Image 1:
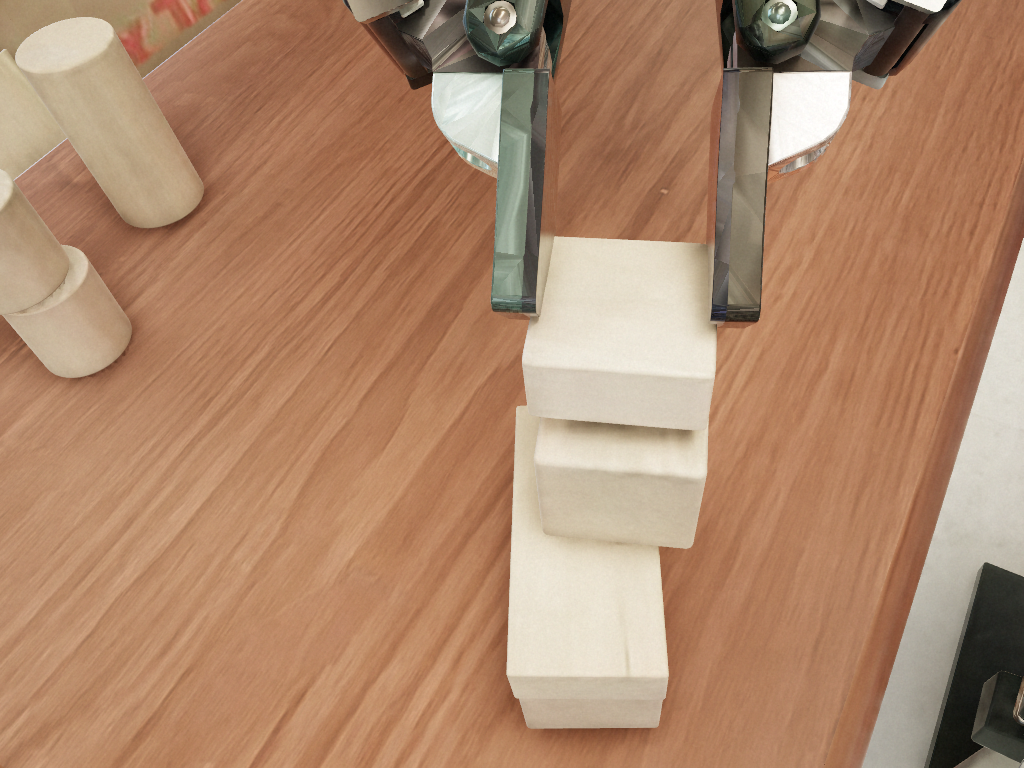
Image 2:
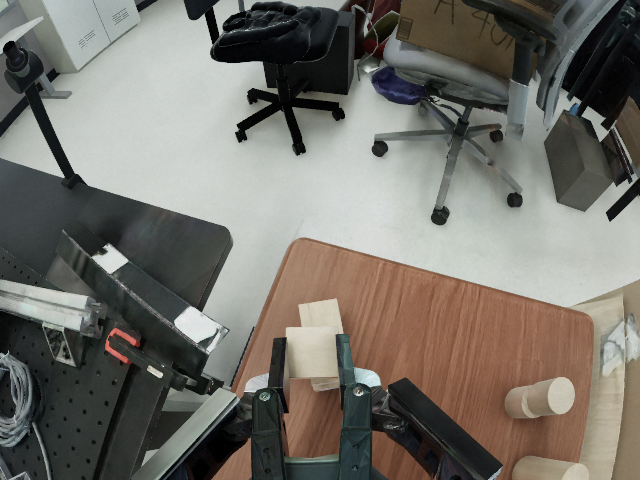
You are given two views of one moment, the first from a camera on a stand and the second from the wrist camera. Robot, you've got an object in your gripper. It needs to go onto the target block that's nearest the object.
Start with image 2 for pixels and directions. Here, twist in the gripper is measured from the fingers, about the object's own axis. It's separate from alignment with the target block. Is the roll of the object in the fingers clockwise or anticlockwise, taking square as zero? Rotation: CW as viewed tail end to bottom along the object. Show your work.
Across its bottom, its midline runs from (288, 355) to (338, 354)
Square in the fingers, that would run from (288, 356) to (338, 353)
So it's rolled about 2° clockwise
Final answer: clockwise
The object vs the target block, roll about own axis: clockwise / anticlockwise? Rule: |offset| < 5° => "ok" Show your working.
Across its bottom, its midline runs from (288, 355) to (338, 354)
Matched to the target block, that would run from (288, 355) to (338, 353)
So it's rolled about 1° clockwise
Final answer: ok
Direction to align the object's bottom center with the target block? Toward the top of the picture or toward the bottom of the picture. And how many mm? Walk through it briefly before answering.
Bottom at (313, 354), target block at (312, 350)
Gap along the axis ≈ 6.0 mm
Pushed straight on, it lands at (314, 356)
Its miss has a component of 5.9 px toward the bottom of the picture
Scale that way ≈ 1.58 px/mm
Offset = 5.9 / 1.58 = 3.7 mm
Final answer: 3.7 mm up
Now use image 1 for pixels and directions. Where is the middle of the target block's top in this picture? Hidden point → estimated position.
(625, 395)
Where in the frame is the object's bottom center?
(623, 357)
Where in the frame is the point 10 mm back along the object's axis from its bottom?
(623, 319)
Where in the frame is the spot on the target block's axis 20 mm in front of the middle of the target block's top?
(626, 321)
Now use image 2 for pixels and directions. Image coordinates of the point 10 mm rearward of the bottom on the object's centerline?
(312, 352)
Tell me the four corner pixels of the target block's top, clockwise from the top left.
(288, 327), (335, 325), (338, 373), (289, 375)
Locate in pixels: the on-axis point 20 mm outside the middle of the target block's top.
(311, 344)
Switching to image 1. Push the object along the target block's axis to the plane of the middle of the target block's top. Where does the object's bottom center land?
(622, 378)
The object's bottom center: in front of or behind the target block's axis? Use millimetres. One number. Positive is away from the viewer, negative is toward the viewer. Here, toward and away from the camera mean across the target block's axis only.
3.8
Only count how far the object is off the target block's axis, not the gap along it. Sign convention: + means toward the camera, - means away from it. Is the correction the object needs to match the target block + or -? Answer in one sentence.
The correction is +.
